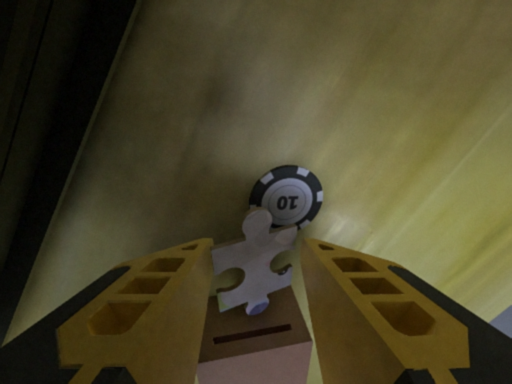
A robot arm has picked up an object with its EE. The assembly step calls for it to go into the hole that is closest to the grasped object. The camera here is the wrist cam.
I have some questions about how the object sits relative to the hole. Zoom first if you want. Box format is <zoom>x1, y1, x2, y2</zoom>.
<zoom>110, 154, 340, 384</zoom>
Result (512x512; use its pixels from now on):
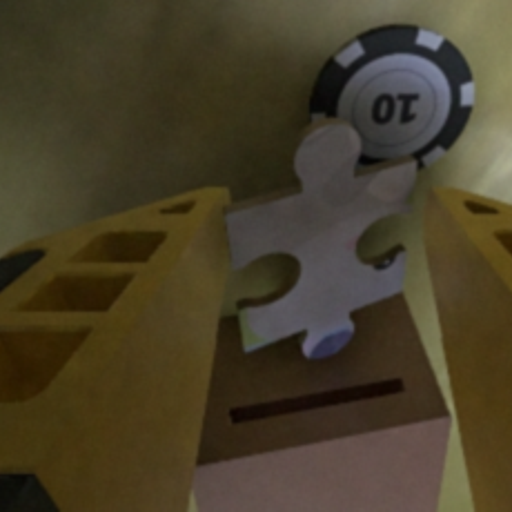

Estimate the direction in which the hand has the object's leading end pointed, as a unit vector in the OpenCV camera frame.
[0.00, 0.88, 0.47]

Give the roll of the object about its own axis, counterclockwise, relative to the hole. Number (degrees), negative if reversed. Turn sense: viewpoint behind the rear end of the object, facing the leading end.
13

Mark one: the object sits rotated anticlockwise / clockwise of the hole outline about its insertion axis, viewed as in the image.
anticlockwise

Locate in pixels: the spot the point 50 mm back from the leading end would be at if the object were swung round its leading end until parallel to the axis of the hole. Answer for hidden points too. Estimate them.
(323, 195)

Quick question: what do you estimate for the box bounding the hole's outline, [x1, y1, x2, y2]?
[228, 377, 405, 424]

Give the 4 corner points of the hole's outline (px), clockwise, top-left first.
(228, 409), (401, 377), (405, 391), (228, 424)

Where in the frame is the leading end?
(327, 351)

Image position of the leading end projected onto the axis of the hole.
(318, 393)

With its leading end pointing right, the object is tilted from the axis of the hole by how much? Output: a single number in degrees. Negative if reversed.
-1

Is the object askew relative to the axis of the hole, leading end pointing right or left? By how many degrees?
Left, 1°

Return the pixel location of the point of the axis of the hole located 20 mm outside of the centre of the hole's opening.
(316, 344)

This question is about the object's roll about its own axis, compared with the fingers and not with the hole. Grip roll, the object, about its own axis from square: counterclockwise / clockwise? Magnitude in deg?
Counterclockwise, 22°

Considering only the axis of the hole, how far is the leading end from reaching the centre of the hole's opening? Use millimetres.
2.4 mm

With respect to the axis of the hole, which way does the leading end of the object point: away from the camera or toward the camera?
Away

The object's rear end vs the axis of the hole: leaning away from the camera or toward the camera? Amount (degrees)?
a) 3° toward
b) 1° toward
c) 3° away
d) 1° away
a

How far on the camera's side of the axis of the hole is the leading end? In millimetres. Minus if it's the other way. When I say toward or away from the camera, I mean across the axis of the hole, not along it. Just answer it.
-10.6

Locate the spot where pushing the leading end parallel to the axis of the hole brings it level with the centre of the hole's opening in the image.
(327, 357)

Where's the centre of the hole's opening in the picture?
(318, 400)
